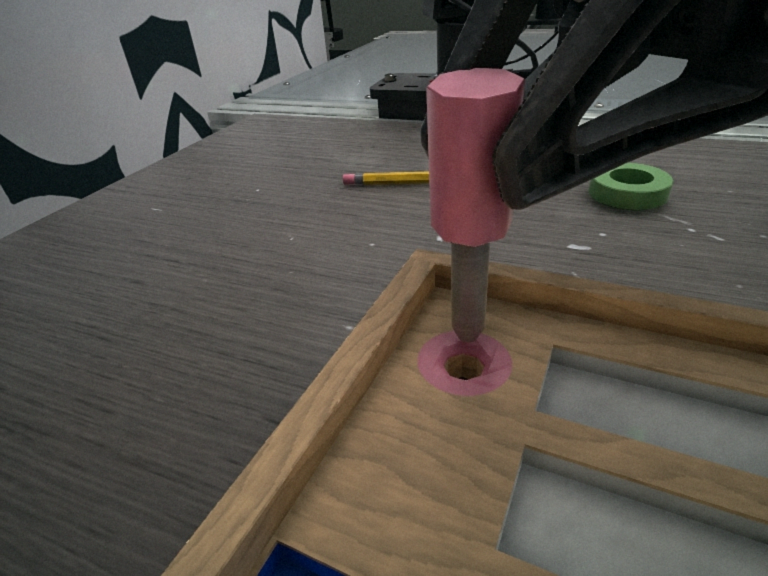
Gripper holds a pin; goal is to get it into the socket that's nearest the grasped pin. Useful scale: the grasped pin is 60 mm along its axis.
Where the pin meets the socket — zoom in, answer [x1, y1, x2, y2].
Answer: [370, 200, 600, 430]
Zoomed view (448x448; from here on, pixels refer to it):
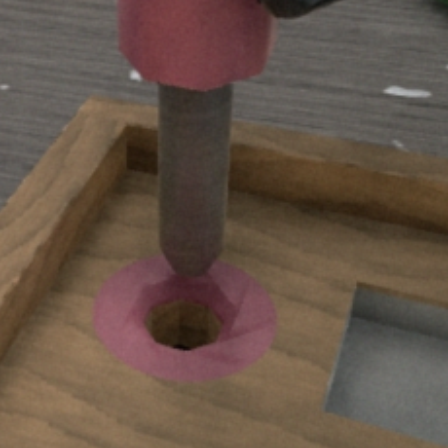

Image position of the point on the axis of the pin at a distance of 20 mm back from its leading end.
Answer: (194, 138)

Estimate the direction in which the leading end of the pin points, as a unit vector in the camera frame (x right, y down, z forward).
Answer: [0.09, 0.76, 0.64]

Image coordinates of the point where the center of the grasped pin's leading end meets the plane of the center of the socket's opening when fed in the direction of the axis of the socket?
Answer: (190, 274)

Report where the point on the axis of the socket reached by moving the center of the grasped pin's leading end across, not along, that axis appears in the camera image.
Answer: (183, 301)

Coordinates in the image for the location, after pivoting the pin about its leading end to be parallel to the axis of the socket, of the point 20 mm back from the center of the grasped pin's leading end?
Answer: (196, 130)

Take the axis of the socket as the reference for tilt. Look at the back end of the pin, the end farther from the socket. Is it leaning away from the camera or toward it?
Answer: Toward it

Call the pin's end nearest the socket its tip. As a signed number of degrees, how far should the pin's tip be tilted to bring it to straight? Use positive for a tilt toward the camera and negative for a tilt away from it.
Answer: +5°

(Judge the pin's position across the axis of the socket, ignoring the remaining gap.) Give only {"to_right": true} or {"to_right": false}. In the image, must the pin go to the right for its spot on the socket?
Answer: {"to_right": false}

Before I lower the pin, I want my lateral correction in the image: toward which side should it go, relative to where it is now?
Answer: The left.

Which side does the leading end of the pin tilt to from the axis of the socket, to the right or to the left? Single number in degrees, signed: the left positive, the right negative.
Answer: 0

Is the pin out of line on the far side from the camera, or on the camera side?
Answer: On the far side from the camera, 7 mm.

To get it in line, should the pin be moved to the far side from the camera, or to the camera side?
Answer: To the camera side, 7 mm.

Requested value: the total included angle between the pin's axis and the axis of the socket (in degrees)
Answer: 5
